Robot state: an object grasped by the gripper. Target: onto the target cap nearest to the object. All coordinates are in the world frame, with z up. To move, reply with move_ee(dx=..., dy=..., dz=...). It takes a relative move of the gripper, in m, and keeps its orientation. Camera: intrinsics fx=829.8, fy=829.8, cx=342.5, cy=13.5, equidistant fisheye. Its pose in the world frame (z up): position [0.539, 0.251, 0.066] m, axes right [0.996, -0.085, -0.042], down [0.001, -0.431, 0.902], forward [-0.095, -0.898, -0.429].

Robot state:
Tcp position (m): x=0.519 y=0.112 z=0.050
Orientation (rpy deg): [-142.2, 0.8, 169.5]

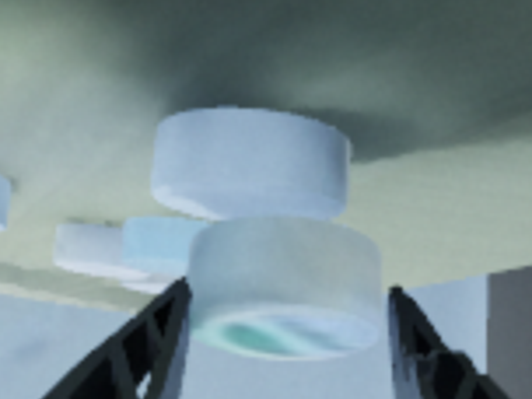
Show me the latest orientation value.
[-142.2, 0.8, 169.5]
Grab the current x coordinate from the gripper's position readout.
0.519
